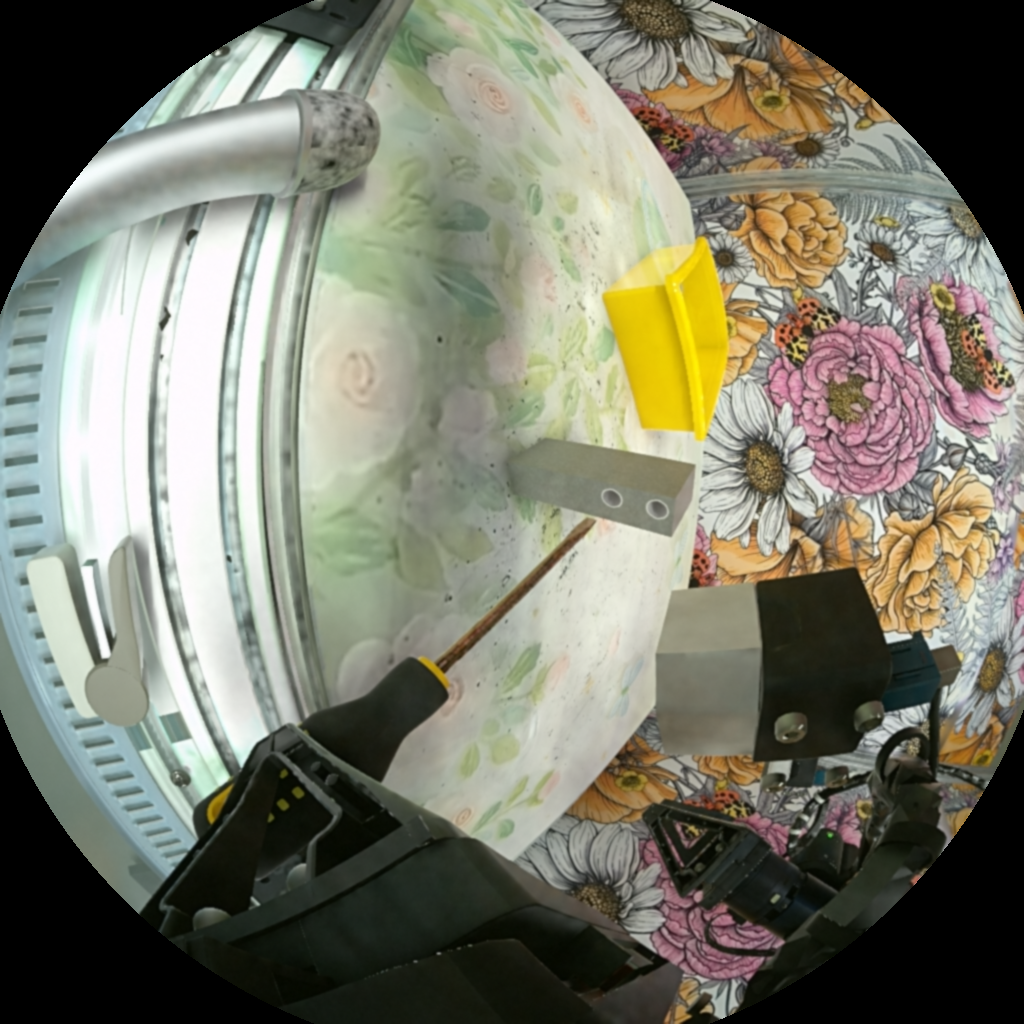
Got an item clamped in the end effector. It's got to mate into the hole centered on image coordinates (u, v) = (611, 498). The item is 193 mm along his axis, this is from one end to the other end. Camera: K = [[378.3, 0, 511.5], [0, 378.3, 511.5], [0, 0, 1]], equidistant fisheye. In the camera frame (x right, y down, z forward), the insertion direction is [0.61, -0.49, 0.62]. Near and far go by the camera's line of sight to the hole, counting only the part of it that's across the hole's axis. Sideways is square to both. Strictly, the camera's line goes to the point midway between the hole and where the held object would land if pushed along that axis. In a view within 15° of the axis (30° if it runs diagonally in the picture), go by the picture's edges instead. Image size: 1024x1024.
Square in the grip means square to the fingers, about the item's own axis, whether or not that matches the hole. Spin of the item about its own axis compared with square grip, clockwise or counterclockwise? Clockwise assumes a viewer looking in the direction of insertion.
clockwise
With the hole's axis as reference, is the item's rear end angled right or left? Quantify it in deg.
left, 1°
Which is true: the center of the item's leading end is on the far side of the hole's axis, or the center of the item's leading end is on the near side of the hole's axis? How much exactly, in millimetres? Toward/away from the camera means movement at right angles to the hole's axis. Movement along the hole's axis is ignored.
near side, 9.4 mm
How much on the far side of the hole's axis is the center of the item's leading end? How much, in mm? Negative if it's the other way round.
-9.4
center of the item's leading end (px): x=591, y=519
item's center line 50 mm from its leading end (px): x=526, y=585
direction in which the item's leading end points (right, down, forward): [0.62, -0.48, 0.62]
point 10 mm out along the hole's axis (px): x=603, y=507
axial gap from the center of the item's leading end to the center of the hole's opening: 32.8 mm
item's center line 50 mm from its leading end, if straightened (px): x=527, y=586
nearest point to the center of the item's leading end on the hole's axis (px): x=582, y=530
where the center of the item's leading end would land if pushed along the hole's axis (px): x=620, y=487
